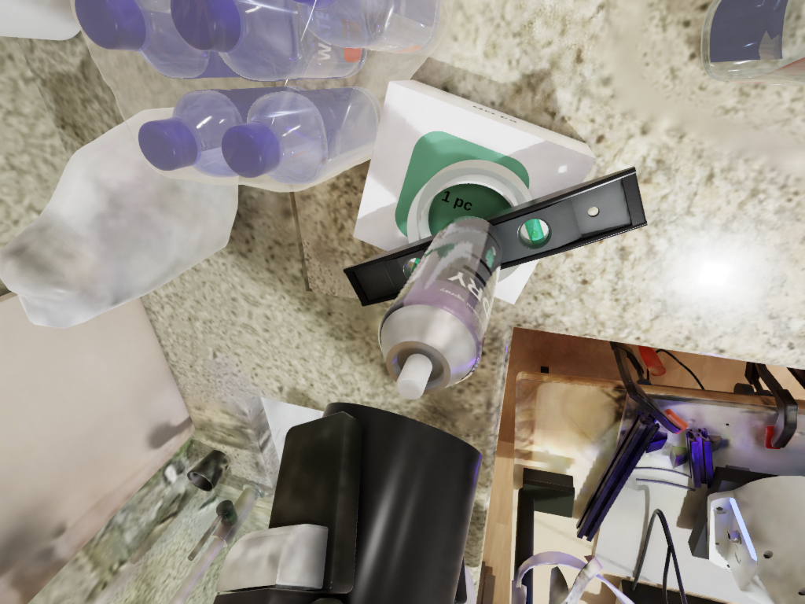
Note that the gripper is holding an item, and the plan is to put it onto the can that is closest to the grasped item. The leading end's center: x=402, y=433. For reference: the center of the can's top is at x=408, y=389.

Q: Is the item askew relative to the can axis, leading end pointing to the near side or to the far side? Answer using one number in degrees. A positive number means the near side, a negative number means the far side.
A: 28.6
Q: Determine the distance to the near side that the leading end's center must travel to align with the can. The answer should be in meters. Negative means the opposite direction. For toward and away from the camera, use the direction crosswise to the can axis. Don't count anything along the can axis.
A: -0.016
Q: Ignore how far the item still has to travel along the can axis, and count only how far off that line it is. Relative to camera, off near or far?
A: Near
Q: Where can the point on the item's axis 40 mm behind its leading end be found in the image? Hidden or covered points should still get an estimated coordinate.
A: x=357, y=579
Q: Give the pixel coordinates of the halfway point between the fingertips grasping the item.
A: x=381, y=445
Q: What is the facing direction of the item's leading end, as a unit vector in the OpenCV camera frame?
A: [0.30, -0.83, 0.46]
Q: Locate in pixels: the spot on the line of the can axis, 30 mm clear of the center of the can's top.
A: x=384, y=447
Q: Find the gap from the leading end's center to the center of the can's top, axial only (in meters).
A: 0.034 m
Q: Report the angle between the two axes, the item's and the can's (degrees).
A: 29.0 degrees
